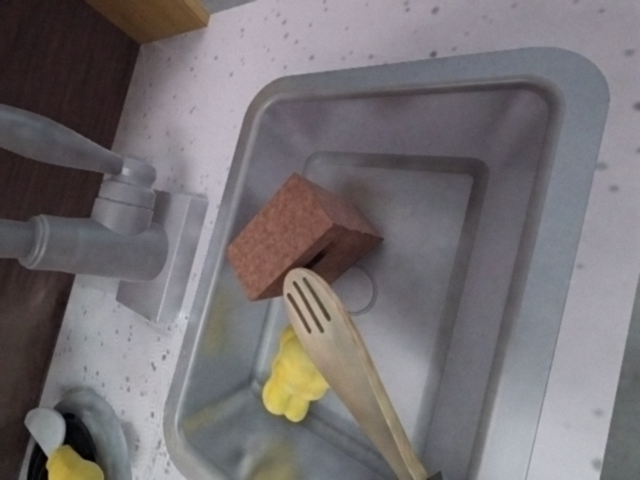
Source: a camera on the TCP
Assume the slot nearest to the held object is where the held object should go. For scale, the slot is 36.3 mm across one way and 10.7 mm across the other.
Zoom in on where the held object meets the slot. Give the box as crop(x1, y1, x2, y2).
crop(170, 90, 560, 480)
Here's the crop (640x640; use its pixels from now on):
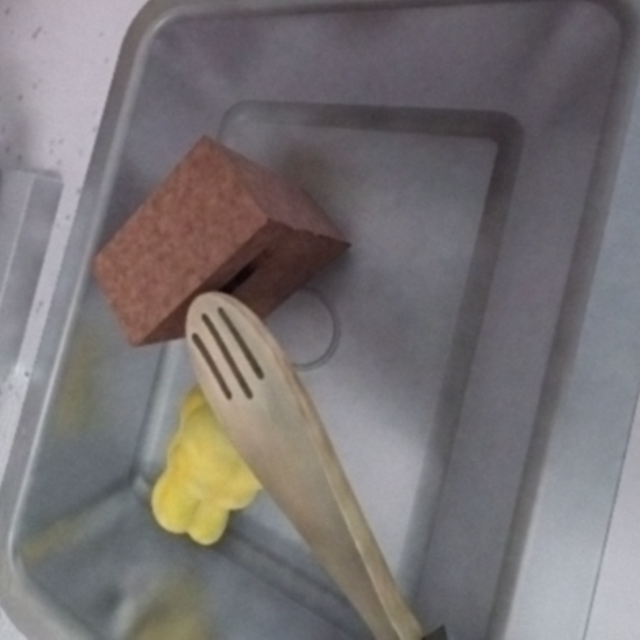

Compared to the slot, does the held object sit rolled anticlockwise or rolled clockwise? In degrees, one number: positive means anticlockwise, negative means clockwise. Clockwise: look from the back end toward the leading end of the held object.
15

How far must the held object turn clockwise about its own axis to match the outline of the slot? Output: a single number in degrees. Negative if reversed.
15

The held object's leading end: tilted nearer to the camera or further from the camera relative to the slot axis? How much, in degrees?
Nearer, 1°

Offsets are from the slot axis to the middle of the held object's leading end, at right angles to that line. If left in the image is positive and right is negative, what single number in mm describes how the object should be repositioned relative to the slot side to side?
-12.5 mm

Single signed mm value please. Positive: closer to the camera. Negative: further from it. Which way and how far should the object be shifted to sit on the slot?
-13.7

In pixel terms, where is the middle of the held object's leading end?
(196,299)

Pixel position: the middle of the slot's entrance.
(234,284)

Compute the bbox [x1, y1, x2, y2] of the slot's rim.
[191, 248, 275, 316]

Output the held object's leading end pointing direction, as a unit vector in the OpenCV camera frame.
[-0.53, -0.77, 0.36]

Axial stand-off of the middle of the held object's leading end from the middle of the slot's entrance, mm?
2.1 mm

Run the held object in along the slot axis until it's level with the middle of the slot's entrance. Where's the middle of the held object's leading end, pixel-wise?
(193,293)

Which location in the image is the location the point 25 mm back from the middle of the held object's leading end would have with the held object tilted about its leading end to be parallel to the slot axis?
(240,371)

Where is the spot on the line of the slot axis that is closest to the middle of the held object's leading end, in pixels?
(237,289)
